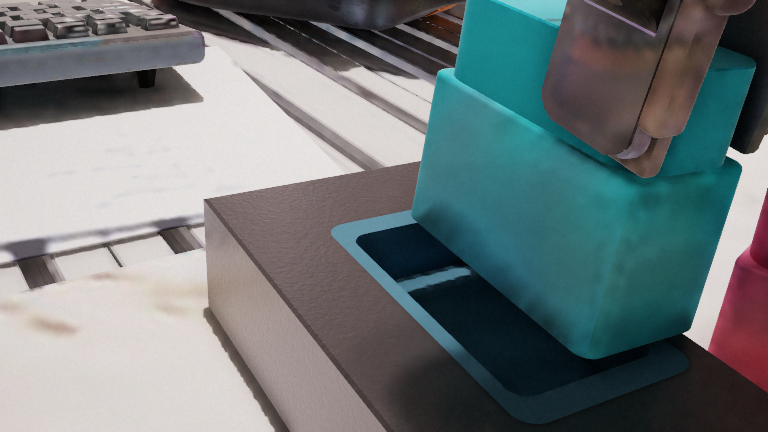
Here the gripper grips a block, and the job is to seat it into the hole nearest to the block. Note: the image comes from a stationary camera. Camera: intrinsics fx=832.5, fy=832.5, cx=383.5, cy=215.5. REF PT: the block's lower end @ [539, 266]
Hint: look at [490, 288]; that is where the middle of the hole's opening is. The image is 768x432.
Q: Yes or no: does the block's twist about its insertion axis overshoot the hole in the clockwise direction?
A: No

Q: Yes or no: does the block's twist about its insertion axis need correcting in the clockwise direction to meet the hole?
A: Yes

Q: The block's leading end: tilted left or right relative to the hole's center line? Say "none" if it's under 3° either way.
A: left

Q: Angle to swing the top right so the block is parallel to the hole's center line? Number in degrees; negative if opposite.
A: -4

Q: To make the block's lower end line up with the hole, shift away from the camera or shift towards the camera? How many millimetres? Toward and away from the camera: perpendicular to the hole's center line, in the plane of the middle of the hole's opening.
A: 6.4 mm towards

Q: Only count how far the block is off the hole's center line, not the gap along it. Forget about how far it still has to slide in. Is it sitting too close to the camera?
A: No

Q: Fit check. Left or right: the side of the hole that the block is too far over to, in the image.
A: Right

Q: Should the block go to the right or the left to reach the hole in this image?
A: The left

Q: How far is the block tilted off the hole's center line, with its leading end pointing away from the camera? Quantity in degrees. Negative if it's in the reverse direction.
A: -1

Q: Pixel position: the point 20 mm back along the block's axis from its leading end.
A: [559, 186]

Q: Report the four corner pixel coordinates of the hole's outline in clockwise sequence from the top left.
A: [349, 237], [470, 211], [661, 351], [518, 401]

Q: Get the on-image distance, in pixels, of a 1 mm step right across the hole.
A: 4.5

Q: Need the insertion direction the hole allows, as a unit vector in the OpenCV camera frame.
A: [-0.06, 0.89, 0.46]

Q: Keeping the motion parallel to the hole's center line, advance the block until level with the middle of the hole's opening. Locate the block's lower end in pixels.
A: [537, 281]
